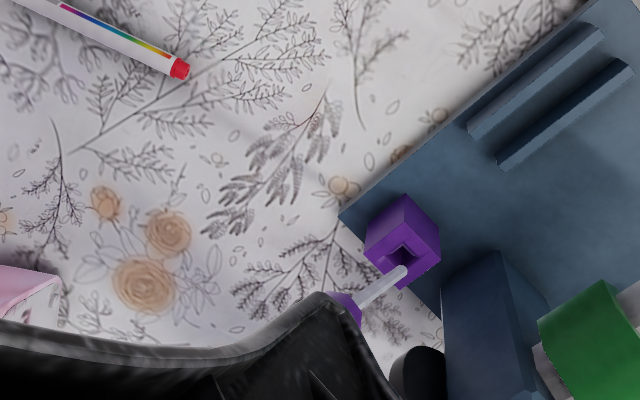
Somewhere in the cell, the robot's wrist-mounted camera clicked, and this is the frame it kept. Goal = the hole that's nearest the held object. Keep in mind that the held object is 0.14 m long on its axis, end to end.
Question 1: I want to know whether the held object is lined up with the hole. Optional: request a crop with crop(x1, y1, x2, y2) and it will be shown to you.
crop(300, 180, 480, 360)
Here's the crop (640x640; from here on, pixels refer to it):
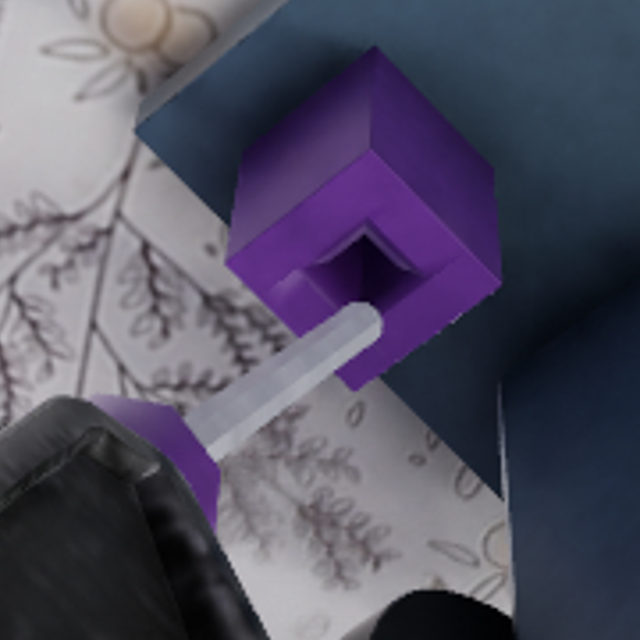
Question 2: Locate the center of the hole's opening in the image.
(362, 274)
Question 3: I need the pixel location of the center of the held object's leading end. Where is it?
(364, 320)
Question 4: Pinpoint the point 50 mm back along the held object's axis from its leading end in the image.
(246, 406)
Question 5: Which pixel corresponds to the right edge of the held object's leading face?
(384, 322)
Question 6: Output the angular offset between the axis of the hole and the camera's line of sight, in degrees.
28.3°
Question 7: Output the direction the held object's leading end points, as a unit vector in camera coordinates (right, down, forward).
[0.36, -0.06, 0.93]
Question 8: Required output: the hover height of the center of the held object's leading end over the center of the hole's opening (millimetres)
25.4 mm
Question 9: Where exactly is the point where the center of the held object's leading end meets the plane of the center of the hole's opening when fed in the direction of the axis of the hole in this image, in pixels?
(368, 224)
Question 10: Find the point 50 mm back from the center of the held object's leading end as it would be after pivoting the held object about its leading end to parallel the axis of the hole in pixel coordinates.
(354, 569)
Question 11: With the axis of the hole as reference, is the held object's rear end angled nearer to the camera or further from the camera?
Nearer
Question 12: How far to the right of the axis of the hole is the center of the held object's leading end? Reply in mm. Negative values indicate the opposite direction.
0.5
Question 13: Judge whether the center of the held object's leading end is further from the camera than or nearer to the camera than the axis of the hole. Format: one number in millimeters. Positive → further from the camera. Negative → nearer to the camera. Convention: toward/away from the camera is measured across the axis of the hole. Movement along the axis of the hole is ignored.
-7.4
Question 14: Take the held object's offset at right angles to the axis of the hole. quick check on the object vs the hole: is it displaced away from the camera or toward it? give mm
toward the camera, 7.4 mm
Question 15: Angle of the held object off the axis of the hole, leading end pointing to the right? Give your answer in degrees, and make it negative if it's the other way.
13.0
